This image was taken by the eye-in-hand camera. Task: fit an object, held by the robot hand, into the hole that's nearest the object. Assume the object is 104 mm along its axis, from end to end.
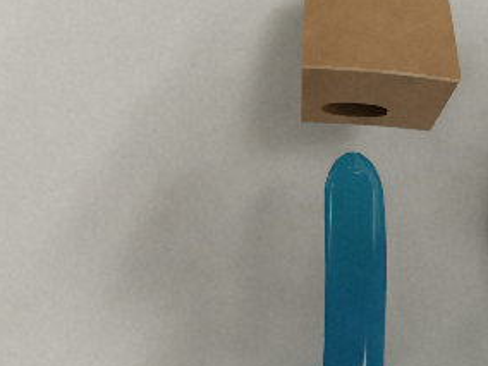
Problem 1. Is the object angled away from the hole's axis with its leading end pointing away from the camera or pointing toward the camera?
Toward
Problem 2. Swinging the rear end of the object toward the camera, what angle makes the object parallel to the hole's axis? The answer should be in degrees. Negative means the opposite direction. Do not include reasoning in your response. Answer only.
5
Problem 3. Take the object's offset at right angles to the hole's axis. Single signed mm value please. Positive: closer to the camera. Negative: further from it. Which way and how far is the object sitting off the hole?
3
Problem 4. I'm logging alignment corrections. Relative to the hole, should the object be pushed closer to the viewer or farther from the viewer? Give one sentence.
It should be pushed farther from the viewer.
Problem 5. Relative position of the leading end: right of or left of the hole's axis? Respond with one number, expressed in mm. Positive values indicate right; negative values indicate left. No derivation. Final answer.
0
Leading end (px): [353, 153]
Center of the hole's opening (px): [354, 109]
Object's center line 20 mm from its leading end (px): [354, 249]
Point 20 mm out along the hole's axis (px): [355, 192]
